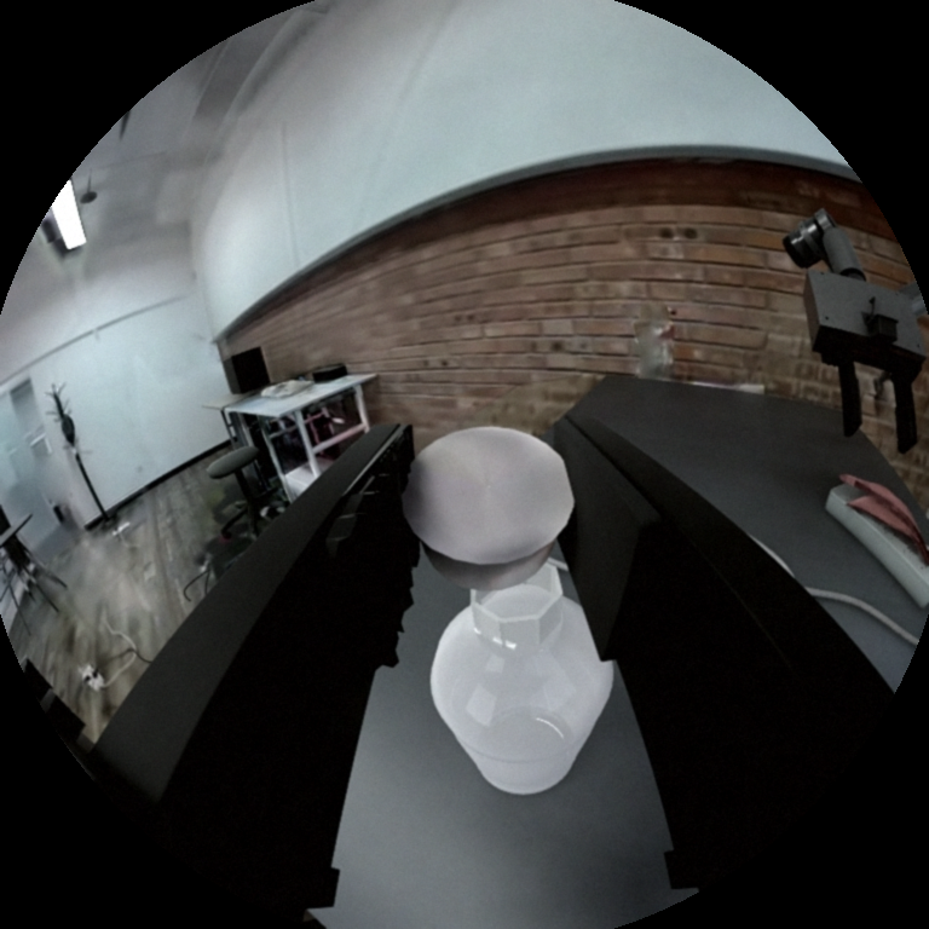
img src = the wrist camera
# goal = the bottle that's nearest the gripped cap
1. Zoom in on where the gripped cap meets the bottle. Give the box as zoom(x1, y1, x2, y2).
zoom(360, 440, 640, 720)
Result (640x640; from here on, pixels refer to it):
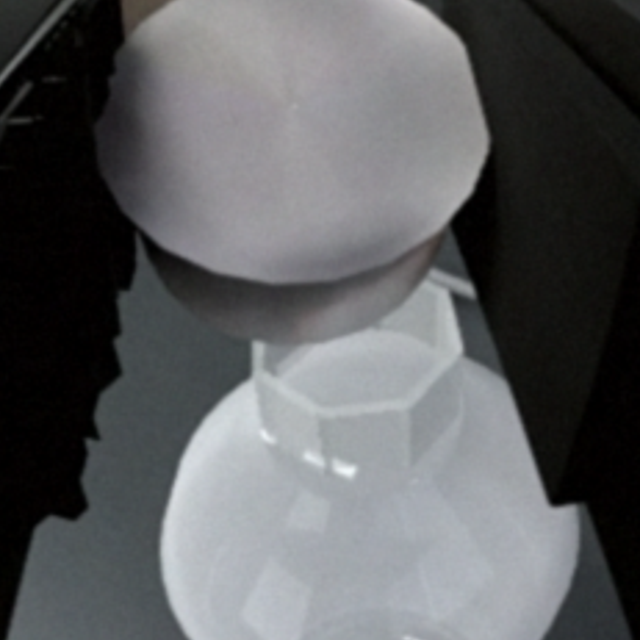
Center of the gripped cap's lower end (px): (292, 203)
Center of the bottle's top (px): (354, 332)
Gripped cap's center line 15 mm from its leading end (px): (291, 111)
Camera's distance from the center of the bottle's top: 9.4 cm
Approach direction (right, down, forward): [0.15, 0.88, 0.45]
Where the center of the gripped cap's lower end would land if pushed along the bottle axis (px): (311, 338)
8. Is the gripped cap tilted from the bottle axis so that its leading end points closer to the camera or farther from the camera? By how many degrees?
Farther, 20°
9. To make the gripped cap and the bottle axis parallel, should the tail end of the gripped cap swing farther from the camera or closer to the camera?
Farther
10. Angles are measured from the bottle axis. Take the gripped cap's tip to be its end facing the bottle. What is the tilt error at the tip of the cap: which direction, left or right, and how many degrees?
Left, 5°
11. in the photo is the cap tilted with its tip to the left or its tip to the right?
left
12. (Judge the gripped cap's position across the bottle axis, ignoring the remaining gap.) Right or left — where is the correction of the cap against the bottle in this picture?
Right
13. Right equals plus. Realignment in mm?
5 mm
